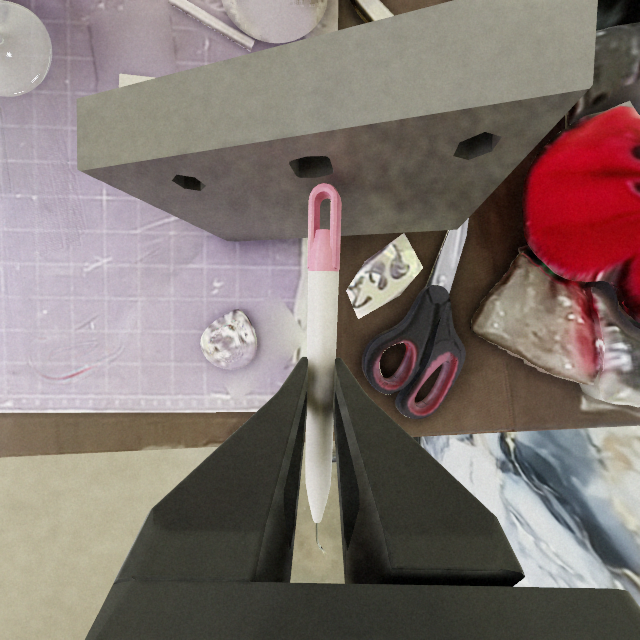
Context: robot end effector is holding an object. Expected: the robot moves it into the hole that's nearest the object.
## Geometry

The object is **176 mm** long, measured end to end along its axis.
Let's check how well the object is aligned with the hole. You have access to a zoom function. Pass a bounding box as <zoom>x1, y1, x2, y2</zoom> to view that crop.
<zoom>230, 110, 440, 320</zoom>
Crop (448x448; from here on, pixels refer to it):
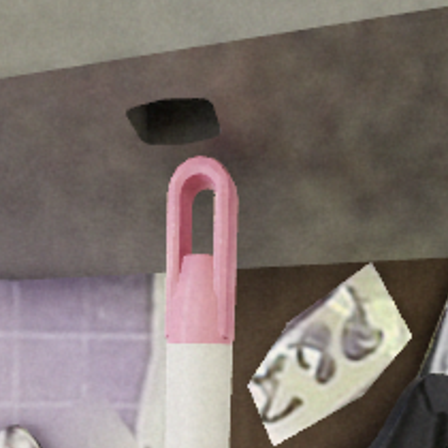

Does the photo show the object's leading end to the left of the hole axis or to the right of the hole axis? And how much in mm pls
Right, 5.4 mm

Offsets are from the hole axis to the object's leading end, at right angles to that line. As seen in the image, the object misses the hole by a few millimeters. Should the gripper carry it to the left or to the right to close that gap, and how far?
To the left, 5.4 mm

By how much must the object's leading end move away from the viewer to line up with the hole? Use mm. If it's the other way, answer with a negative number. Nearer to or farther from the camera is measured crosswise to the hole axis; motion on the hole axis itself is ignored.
-6.1

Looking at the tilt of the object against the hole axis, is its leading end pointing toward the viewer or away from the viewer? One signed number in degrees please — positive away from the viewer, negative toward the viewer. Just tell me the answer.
-8

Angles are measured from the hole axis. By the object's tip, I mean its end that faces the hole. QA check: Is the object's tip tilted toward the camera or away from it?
The tip is tilted 8° toward the camera.

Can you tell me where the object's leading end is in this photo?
[204, 161]

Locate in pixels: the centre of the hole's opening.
[174, 123]

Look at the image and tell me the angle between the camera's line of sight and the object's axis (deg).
71°

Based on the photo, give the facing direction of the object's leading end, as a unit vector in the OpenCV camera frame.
[0.02, -0.98, -0.17]

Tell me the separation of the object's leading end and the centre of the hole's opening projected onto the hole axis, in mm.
3.2 mm

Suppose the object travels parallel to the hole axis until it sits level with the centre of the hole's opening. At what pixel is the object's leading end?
[204, 144]
